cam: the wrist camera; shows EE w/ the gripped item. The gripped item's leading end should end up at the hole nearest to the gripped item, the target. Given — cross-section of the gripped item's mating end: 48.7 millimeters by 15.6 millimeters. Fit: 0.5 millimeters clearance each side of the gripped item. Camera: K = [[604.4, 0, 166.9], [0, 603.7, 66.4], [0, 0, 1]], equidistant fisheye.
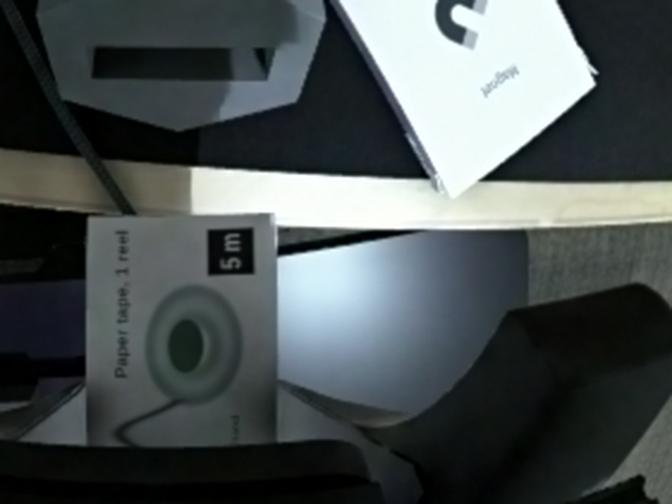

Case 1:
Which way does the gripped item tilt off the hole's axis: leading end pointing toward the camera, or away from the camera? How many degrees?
toward, 13°
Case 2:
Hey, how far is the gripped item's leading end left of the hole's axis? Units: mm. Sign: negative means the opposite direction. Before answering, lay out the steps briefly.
Leading end at (181, 217), hole at (180, 64)
Gap along the axis ≈ 36.5 mm
Pushed straight in, it lands at (181, 98)
Its miss has a component of 1.8 px right
Scale that way ≈ 3.56 px/mm
Offset = 1.8 / 3.56 = 0.5 mm
Answer: -0.5
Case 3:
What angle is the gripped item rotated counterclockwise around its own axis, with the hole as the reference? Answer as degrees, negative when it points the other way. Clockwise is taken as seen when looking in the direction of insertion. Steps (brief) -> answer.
Across its leading end, its midline runs from (91, 216) to (271, 214)
Matched to the hole, that would run from (90, 216) to (271, 215)
So it's rolled about 2° counterclockwise
Answer: 2
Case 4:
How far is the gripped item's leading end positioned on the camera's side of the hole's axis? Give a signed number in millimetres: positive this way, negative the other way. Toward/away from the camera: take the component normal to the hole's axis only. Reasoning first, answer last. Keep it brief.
Leading end at (181, 217), hole at (180, 64)
Gap along the axis ≈ 36.5 mm
Pushed straight in, it lands at (181, 98)
Its miss has a component of 34.6 px away from the camera
Scale that way ≈ 1.84 px/mm
Offset = 34.6 / 1.84 = 18.8 mm
Answer: -18.8
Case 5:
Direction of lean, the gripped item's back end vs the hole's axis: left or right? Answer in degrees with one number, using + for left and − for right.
-1
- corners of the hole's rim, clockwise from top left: (84, 45), (276, 48), (267, 81), (91, 79)
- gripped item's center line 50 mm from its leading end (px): (182, 400)
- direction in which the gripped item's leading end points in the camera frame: [0.00, -0.94, 0.34]
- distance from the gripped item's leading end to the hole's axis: 18.8 mm
